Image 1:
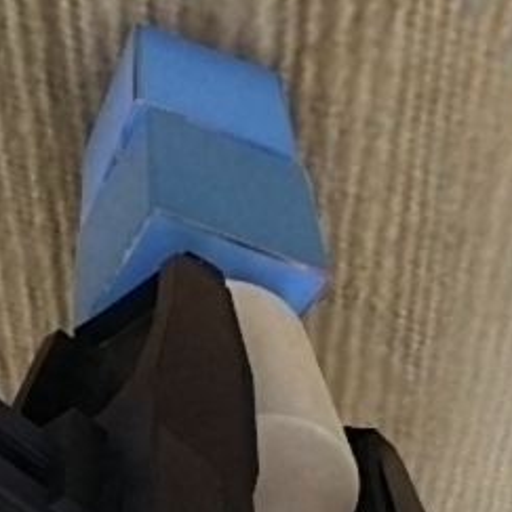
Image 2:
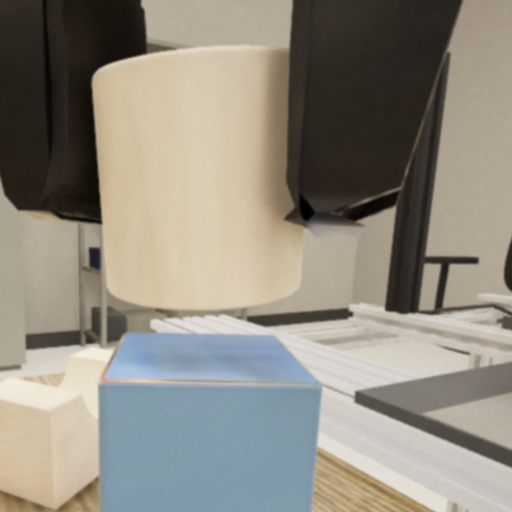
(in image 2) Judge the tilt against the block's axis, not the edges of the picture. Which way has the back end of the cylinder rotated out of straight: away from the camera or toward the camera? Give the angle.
Toward the camera, 8°
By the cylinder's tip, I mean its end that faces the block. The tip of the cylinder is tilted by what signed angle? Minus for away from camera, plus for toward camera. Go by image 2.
-8°
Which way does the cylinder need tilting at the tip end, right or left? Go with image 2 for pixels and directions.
Left
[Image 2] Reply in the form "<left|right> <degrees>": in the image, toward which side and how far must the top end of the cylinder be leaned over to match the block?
right 3
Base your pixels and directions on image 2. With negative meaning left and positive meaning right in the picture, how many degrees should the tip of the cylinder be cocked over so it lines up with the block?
-3°
